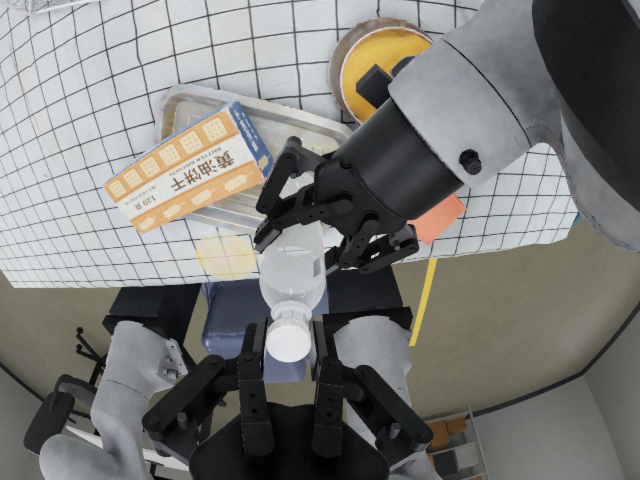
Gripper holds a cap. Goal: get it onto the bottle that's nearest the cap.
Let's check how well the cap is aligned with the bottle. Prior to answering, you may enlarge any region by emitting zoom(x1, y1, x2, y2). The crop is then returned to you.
zoom(230, 290, 330, 390)
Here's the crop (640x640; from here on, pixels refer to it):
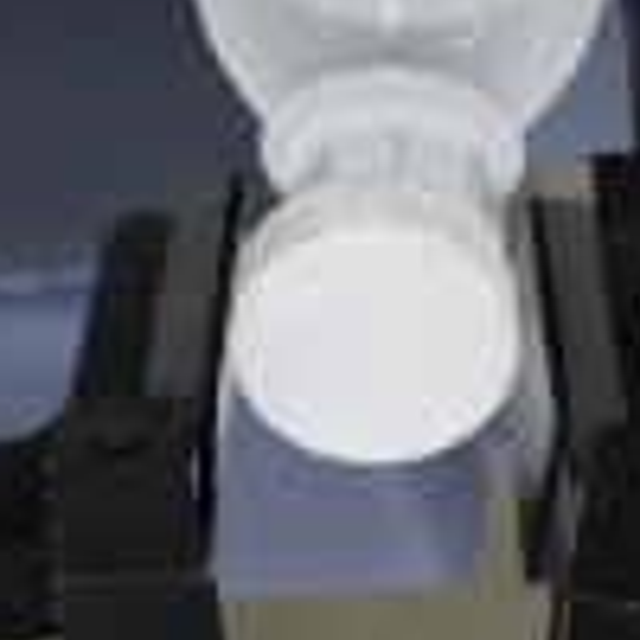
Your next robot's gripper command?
Swing the cap's rear end 24° away from the camera, pivoting on its leading end. Shift the cap 2 mm right and 7 mm away from the camera. Then push it straight on.
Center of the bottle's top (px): [397, 242]
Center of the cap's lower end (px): [374, 292]
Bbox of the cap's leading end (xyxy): [237, 172, 512, 402]
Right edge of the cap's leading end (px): [512, 295]
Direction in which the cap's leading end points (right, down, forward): [-0.09, -0.24, 0.97]
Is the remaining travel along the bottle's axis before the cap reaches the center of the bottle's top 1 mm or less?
No
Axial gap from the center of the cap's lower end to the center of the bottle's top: 12 mm
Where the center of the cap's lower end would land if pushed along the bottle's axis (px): [378, 203]
